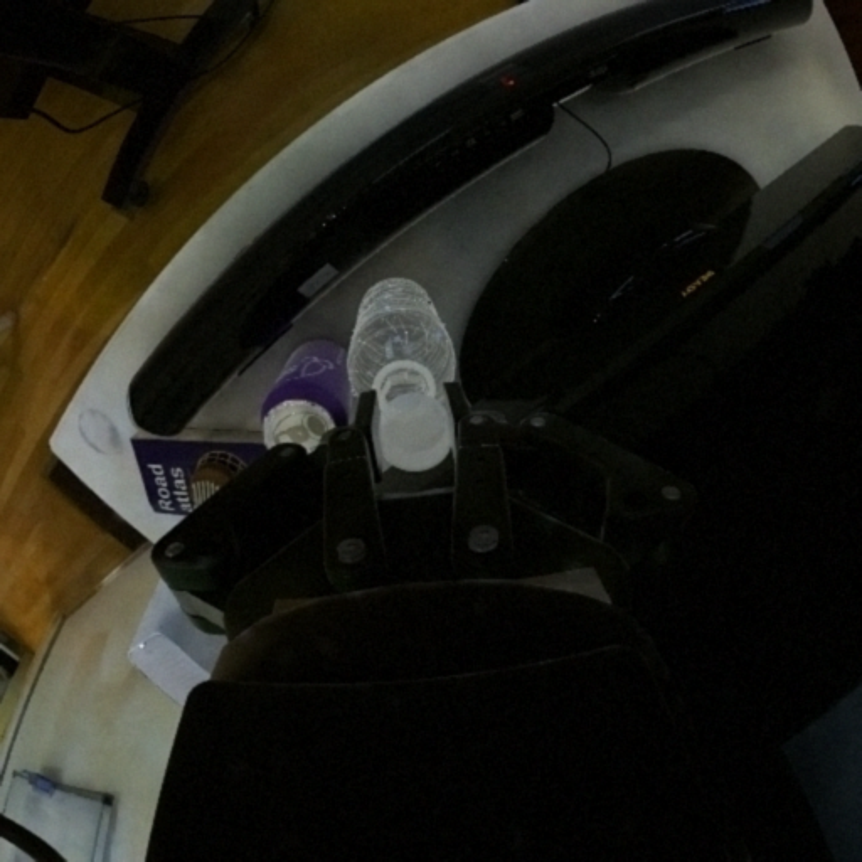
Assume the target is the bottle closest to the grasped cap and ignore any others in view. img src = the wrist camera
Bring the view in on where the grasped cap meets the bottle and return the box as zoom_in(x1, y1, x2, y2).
zoom_in(340, 320, 510, 490)
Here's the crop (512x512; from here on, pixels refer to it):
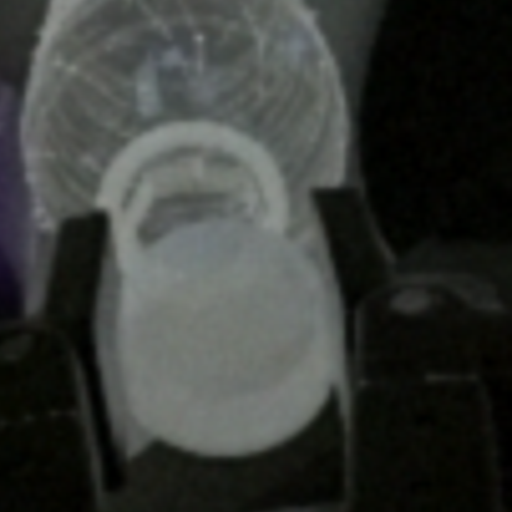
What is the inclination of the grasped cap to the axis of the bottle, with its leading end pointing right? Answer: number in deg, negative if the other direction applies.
2
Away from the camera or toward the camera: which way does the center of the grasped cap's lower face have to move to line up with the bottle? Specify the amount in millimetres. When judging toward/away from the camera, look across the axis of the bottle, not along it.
away, 3.4 mm
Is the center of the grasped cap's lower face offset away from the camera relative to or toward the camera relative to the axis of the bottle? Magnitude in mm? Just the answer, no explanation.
toward, 3.4 mm
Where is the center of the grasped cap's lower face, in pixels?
(223, 317)
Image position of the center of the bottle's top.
(197, 245)
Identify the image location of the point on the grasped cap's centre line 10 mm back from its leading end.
(225, 352)
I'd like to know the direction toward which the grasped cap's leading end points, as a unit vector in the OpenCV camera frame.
[-0.06, -0.46, 0.89]
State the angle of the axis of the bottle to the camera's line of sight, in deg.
26°
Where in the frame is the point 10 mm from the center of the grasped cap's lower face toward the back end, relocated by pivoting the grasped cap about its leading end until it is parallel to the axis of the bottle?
(228, 354)
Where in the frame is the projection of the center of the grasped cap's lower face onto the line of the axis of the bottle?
(207, 341)
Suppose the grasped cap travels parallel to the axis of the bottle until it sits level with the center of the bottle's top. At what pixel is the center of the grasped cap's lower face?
(210, 224)
